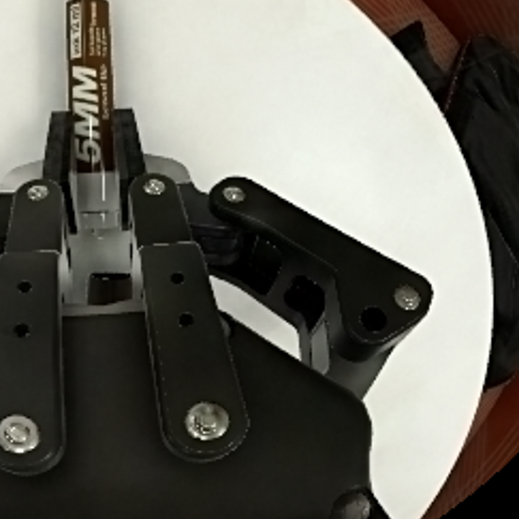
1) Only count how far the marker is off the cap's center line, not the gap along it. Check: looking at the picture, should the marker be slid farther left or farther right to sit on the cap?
Farther right

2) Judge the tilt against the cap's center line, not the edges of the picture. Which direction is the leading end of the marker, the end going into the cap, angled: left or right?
right
